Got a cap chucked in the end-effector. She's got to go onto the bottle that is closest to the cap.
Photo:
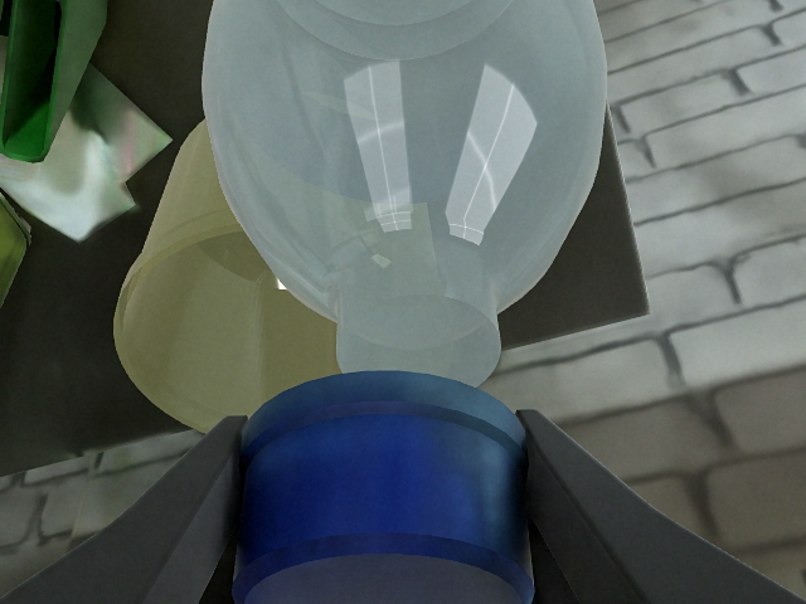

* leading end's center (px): [384, 452]
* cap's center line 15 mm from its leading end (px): [383, 568]
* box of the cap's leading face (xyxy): [242, 370, 526, 517]
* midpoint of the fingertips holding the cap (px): [383, 449]
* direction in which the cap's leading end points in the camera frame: [-0.01, -0.77, 0.64]
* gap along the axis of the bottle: 27.9 mm
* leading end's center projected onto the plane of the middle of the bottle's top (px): [382, 296]
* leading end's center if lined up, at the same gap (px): [427, 507]
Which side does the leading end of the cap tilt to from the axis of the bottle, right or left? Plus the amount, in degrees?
right, 1 deg
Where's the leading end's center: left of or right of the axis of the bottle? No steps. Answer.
left
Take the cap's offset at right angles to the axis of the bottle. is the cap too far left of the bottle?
yes
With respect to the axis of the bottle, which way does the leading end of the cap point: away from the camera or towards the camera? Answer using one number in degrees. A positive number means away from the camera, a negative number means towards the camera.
-5
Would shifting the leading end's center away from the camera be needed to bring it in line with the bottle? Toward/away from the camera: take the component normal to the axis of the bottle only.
yes
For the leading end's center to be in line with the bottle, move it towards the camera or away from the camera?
away
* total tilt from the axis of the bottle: 5 deg
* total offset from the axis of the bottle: 13.9 mm
